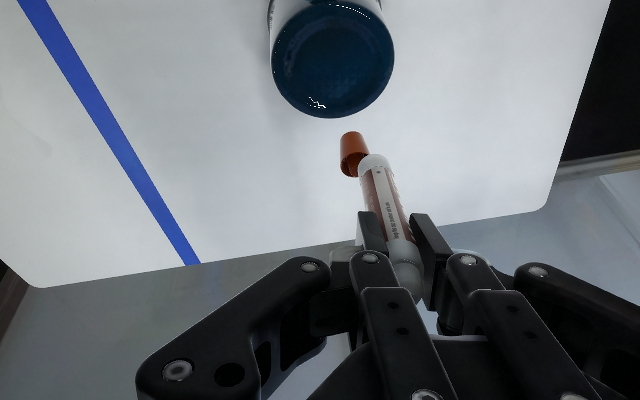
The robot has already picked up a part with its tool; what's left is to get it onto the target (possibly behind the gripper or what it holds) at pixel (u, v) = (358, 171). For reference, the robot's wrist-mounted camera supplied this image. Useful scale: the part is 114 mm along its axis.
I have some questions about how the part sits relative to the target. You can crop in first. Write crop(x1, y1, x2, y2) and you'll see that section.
crop(330, 120, 430, 220)
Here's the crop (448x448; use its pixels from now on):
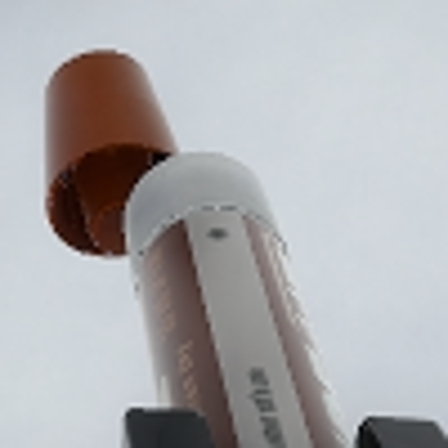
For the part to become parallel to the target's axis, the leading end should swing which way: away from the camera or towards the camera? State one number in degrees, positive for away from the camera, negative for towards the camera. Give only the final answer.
-16
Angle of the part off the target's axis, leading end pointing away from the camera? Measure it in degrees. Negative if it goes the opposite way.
16
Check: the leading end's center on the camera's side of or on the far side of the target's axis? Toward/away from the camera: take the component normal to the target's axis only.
camera's side
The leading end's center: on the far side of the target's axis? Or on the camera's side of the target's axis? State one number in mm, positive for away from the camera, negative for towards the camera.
-1.6
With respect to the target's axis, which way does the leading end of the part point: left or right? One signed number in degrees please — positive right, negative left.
0
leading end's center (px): x=197, y=218
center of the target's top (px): x=125, y=231
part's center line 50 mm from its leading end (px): x=251, y=429
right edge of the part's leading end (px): x=269, y=201
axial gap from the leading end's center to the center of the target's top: 2.4 mm
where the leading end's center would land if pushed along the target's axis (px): x=193, y=205
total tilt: 16 degrees
